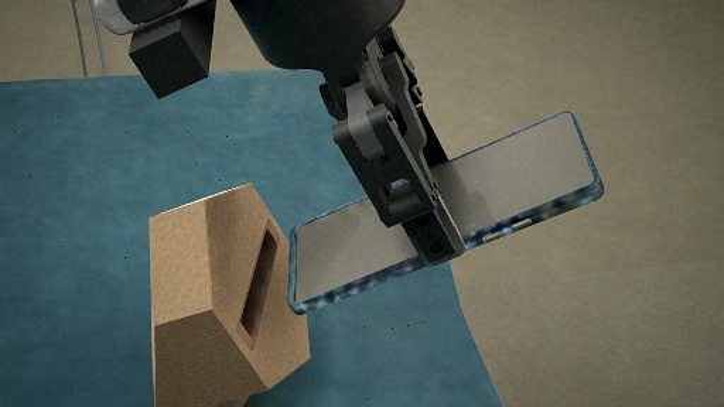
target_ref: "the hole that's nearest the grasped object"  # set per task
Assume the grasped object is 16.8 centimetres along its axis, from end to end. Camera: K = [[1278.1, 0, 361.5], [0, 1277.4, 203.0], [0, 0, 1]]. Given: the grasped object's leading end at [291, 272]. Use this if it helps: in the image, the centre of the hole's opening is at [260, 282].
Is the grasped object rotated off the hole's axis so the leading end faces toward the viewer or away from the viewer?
toward
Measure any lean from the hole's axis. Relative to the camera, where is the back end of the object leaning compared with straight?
Away from the camera
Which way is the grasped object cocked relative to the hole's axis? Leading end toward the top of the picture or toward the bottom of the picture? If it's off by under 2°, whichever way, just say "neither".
down
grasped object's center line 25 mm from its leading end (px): [333, 254]
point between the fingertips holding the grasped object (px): [439, 211]
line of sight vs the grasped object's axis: 72.8°
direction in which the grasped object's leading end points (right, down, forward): [-0.90, 0.38, 0.23]
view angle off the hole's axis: 63.9°
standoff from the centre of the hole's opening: 19 mm
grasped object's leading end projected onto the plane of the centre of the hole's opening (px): [260, 281]
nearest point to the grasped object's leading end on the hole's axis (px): [291, 273]
